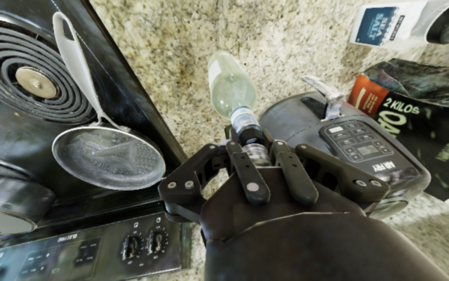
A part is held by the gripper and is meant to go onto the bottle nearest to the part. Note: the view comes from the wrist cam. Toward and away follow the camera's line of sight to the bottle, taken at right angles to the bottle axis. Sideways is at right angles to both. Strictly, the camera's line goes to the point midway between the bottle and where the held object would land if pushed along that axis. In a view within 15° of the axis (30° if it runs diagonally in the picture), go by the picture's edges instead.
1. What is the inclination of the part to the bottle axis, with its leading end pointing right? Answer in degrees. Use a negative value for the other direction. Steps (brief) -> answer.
Leading end at [252, 154]
10 mm back along its center line: [253, 161]
If it were straight, that would be at [255, 161]
The difference has a component of 1.1 px left
At about 1.06 px/mm, that's 1.1 / 1.06 = 1.0 mm
Its back end leans asin(1.0 / 10) = 6° that way, so its leading end points right
=> +6
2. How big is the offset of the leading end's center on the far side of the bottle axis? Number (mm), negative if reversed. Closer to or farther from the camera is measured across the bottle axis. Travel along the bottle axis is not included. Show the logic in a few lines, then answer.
Leading end at [252, 154], bottle at [253, 145]
Gap along the axis ≈ 6.5 mm
Pushed straight on, it lands at [250, 149]
Its miss has a component of 2.6 px away from the camera
Scale that way ≈ 0.66 px/mm
Offset = 2.6 / 0.66 = 3.9 mm
=> +3.9
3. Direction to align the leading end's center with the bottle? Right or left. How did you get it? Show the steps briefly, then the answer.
Leading end at [252, 154], bottle at [253, 145]
Gap along the axis ≈ 6.5 mm
Pushed straight on, it lands at [250, 149]
Its miss has a component of 3.8 px left
Scale that way ≈ 0.99 px/mm
Offset = 3.8 / 0.99 = 3.8 mm
=> right
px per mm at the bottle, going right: 1.0
